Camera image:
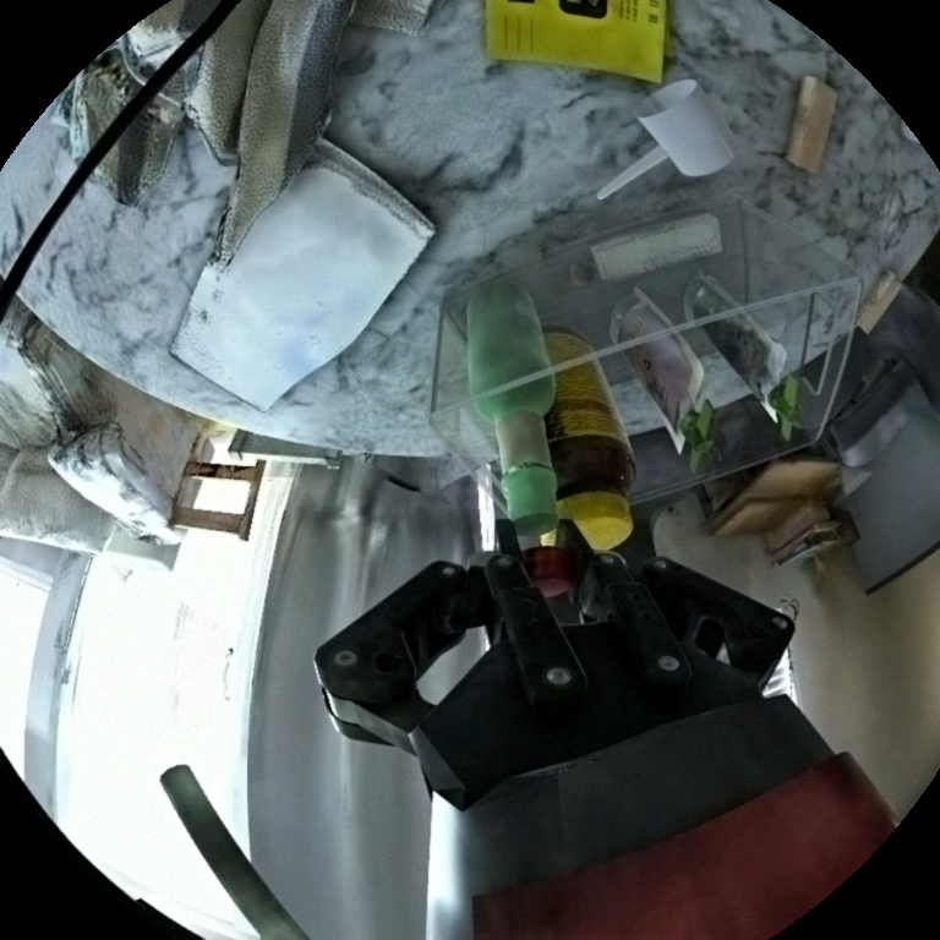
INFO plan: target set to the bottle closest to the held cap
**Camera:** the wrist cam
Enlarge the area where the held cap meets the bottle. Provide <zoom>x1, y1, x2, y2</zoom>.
<zoom>460, 500, 590, 630</zoom>
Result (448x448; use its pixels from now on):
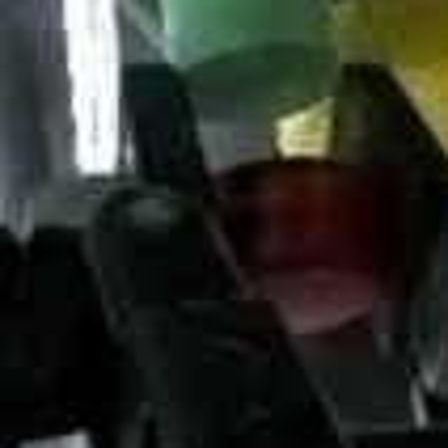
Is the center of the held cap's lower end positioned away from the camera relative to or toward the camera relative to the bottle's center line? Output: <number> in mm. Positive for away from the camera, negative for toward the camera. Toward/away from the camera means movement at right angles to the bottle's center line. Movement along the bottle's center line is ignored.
-2
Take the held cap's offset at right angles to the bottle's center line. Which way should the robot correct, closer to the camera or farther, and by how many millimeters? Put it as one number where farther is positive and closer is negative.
+2 mm
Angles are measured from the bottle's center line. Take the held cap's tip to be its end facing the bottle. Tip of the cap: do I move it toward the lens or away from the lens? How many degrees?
Toward the lens, 2.9°
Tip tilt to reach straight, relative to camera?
2.9° toward the camera.
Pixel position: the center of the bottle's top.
[258, 87]
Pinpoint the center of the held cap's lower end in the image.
[271, 202]
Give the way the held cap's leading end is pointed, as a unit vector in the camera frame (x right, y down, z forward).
[-0.02, -0.78, 0.63]
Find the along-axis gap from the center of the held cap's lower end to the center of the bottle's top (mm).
17 mm
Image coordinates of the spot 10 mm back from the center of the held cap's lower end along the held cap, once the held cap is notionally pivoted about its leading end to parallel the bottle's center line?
[281, 281]
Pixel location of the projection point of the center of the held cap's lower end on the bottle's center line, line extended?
[273, 208]
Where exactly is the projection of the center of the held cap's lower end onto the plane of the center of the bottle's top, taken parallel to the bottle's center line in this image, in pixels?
[256, 79]
